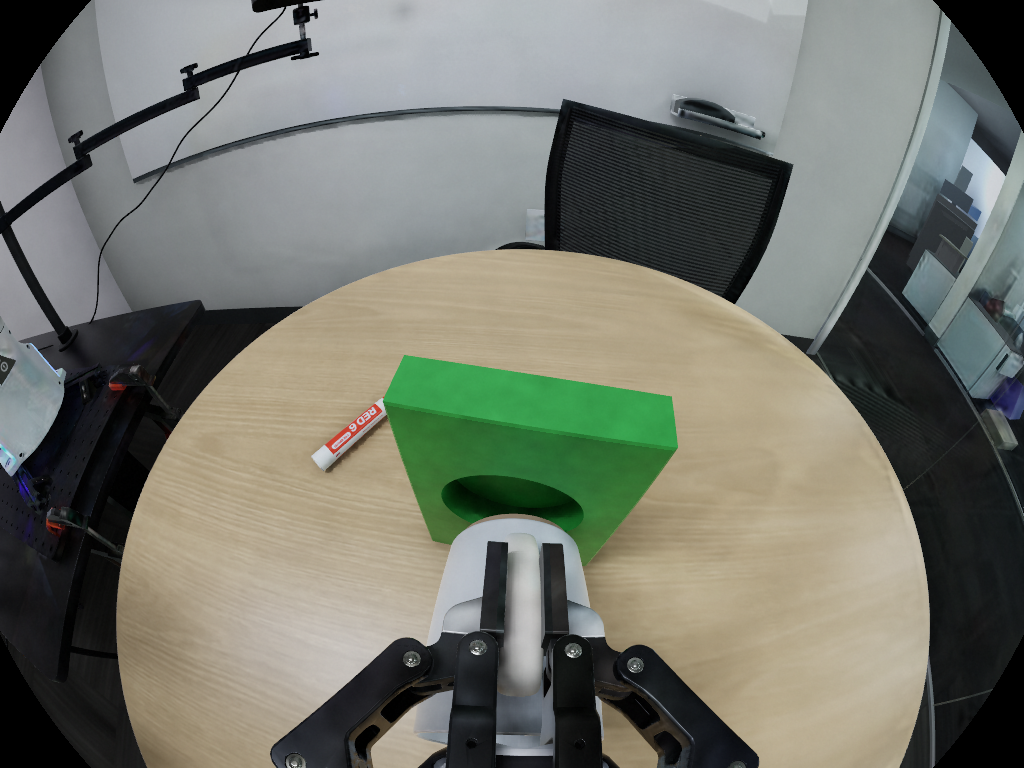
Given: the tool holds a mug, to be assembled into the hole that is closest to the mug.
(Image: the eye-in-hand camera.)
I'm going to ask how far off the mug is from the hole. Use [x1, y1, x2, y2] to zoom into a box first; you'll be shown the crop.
[250, 378, 640, 768]
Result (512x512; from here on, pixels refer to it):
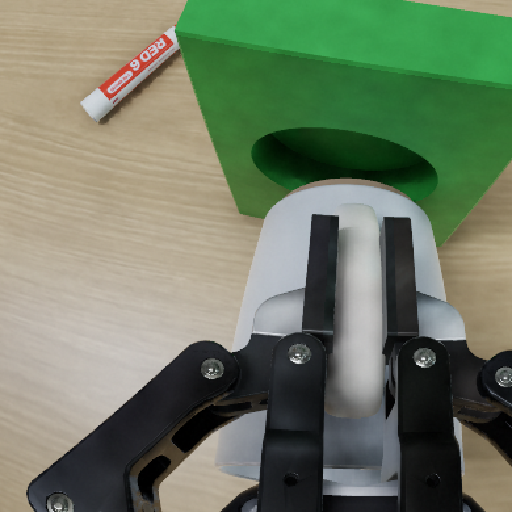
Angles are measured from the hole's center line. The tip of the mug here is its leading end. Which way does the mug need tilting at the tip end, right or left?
Right
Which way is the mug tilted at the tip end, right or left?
Left
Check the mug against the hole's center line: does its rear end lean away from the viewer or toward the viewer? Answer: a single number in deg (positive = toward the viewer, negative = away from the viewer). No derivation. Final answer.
17
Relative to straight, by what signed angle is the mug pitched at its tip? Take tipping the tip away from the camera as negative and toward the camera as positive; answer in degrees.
-17°
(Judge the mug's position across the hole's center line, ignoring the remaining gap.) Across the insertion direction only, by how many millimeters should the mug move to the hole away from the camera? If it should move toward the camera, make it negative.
-30.9 mm
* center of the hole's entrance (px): (343, 173)
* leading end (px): (347, 222)
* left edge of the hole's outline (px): (251, 156)
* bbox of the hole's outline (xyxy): [251, 127, 438, 207]
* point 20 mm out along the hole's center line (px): (335, 215)
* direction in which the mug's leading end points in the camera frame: [0.03, -0.53, 0.85]
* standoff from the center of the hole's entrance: 12.2 mm
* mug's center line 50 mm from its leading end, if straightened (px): (330, 321)
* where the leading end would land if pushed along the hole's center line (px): (351, 199)
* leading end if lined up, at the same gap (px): (338, 199)
